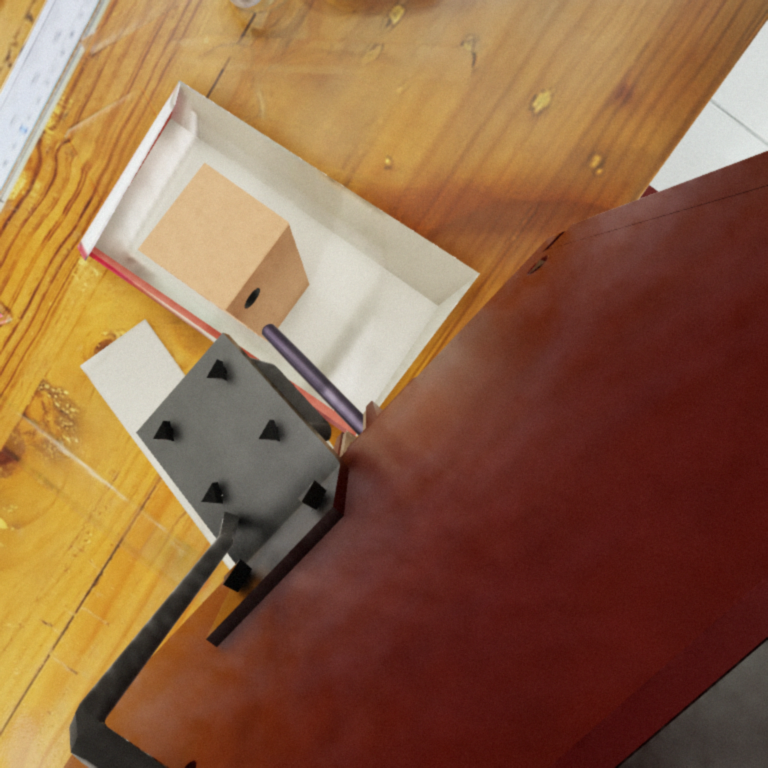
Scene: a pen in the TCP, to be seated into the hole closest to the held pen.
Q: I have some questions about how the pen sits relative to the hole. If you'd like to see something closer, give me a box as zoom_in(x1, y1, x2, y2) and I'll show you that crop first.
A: zoom_in(190, 240, 350, 400)
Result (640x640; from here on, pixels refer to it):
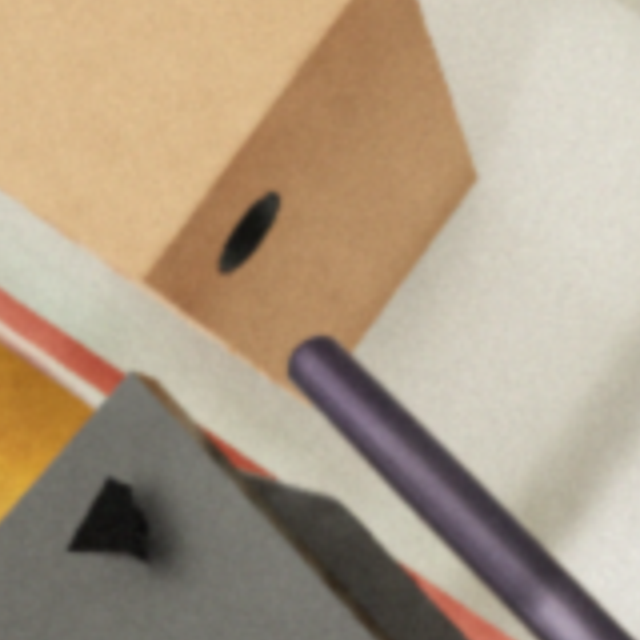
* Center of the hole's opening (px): (249, 233)
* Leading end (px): (306, 352)
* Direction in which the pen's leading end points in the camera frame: [-0.70, -0.69, 0.21]
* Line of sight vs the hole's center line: 73°
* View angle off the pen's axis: 63°
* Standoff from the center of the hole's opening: 11.9 mm
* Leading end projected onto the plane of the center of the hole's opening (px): (211, 287)

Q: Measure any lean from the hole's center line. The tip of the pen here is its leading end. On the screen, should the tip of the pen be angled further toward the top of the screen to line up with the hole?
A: No

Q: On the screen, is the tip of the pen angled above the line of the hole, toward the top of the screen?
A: Yes

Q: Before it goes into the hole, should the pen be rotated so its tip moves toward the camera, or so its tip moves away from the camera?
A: It should be rotated so its tip moves toward the camera.
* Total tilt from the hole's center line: 17°
